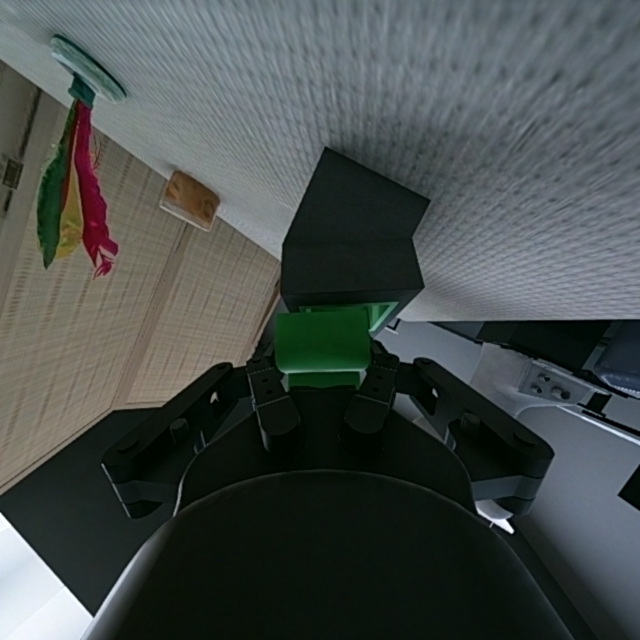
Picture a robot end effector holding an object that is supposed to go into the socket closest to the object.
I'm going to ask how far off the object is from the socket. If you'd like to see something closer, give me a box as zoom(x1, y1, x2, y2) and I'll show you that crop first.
zoom(190, 180, 470, 460)
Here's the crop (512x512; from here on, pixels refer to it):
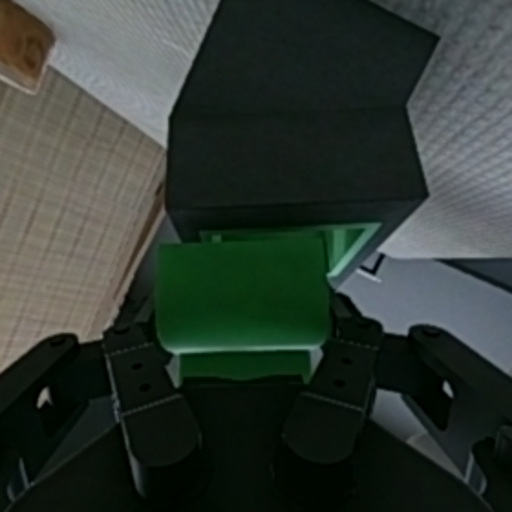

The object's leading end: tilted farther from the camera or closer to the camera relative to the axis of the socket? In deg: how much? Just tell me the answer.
farther, 0.7°

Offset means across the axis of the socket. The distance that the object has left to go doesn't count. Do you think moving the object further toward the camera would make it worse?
Yes

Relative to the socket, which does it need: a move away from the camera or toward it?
away

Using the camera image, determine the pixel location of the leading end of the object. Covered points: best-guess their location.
(241, 267)

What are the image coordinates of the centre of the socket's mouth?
(281, 257)

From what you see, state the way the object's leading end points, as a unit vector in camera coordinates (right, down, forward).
[-0.02, -0.94, 0.35]

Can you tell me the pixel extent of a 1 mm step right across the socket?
2.0

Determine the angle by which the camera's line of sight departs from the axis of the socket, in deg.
70.9°

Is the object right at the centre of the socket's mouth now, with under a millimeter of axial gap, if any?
no

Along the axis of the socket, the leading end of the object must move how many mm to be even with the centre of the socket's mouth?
8 mm

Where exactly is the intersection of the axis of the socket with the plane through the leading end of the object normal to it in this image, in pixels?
(282, 273)

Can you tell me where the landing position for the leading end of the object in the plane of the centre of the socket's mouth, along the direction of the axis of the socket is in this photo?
(240, 251)
